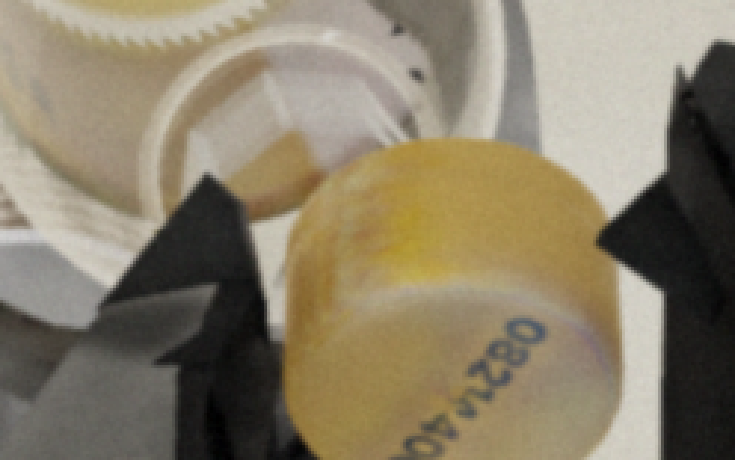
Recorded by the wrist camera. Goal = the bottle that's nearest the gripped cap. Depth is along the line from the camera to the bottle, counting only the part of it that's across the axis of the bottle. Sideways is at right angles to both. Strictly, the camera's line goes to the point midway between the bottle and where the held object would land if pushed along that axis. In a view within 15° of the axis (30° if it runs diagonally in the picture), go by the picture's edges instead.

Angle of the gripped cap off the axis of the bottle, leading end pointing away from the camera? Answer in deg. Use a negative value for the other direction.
-15
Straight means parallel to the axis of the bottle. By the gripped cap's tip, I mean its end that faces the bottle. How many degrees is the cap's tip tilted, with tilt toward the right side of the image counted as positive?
19°
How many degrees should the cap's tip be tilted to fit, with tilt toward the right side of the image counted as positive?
-19°
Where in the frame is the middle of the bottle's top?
(319, 234)
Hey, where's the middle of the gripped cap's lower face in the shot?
(451, 258)
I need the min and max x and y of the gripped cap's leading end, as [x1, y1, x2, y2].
[286, 134, 616, 371]
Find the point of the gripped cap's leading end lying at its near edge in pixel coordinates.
(378, 145)
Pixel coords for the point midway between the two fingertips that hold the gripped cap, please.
(450, 260)
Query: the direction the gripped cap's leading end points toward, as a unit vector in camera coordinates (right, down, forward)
[-0.01, -0.69, 0.72]
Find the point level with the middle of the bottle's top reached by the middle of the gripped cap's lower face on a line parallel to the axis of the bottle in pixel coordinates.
(421, 206)
